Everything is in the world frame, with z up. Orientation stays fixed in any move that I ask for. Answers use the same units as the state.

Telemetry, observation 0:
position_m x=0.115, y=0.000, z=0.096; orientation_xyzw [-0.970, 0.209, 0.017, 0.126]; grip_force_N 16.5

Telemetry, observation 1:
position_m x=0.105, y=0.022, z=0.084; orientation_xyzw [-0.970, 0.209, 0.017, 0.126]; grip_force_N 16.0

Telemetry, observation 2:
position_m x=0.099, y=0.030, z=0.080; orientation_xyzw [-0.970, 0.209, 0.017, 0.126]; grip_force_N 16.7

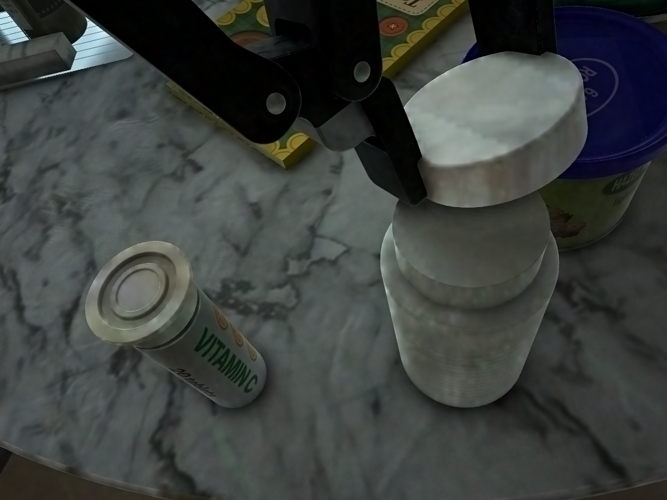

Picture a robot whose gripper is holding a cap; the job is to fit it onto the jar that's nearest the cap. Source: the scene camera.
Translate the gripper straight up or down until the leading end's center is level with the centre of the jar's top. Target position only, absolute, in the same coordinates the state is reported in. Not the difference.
x=0.099, y=0.030, z=0.072
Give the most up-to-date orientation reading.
[-0.970, 0.209, 0.017, 0.126]
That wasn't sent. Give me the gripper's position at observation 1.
x=0.105, y=0.022, z=0.084
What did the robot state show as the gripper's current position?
x=0.099, y=0.030, z=0.080
